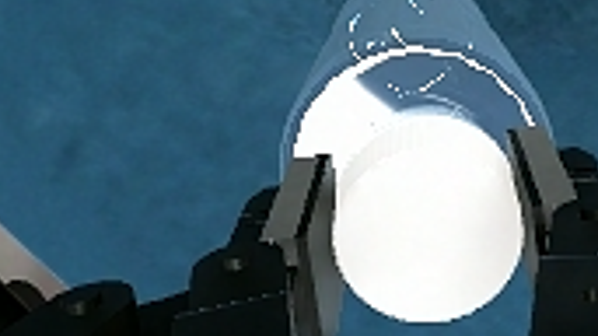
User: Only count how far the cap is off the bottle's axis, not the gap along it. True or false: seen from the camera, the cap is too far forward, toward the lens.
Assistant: True
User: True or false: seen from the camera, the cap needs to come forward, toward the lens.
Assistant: False
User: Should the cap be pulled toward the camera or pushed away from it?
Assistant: pushed
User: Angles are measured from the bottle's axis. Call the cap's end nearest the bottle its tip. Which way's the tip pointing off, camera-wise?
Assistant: Toward the camera.
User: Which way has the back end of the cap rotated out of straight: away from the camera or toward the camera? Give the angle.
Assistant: Away from the camera, 7°
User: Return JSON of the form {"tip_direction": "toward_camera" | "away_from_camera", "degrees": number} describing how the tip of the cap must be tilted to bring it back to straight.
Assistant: {"tip_direction": "away_from_camera", "degrees": 7}
